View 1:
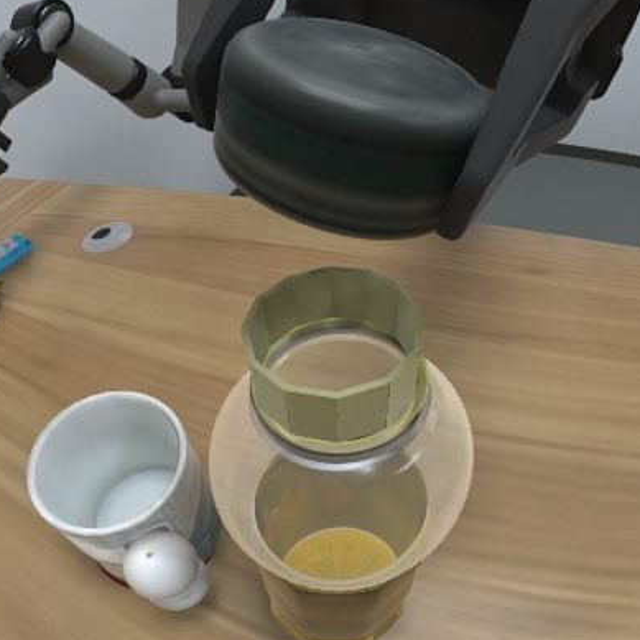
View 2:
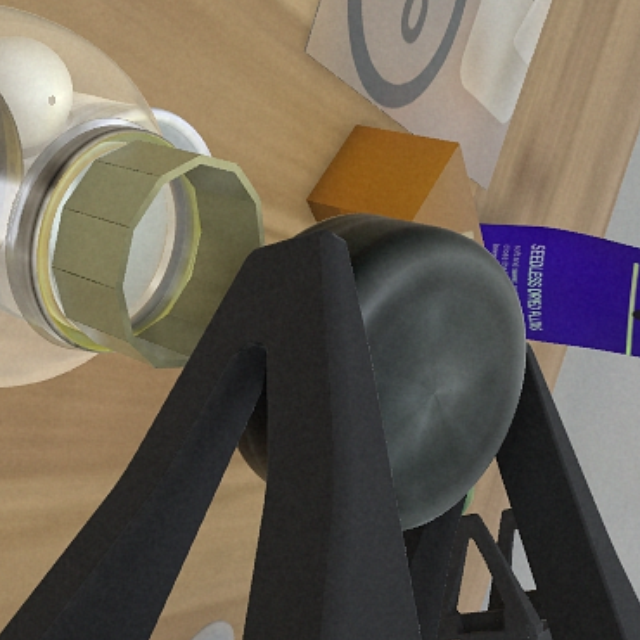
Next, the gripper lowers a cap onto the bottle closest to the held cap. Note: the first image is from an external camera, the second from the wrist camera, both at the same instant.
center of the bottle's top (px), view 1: [333, 323]
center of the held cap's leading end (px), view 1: [341, 156]
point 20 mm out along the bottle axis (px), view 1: [326, 236]
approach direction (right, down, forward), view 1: [0.17, 0.81, 0.56]
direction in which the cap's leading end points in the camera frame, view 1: [-0.11, 0.72, 0.68]
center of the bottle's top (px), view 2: [197, 265]
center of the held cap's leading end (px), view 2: [343, 358]
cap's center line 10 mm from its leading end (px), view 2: [391, 376]
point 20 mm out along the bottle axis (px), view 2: [296, 296]
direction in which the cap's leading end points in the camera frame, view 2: [-0.60, -0.24, 0.76]
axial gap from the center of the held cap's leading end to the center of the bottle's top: 31.6 mm
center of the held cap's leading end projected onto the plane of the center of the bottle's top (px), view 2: [181, 302]
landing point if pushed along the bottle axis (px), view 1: [349, 302]
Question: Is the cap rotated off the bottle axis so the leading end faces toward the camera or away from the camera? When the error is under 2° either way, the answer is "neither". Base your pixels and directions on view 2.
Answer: away
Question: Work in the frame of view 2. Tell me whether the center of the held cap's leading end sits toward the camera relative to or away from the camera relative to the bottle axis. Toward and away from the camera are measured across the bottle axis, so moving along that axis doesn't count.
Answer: toward
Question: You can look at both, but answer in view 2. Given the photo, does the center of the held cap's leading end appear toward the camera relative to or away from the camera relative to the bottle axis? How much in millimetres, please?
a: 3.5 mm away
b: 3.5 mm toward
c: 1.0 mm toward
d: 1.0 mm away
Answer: c
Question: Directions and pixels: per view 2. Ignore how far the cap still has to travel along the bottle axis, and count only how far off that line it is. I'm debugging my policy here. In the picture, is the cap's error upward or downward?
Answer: Downward
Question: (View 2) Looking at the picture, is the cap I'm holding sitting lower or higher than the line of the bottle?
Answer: lower
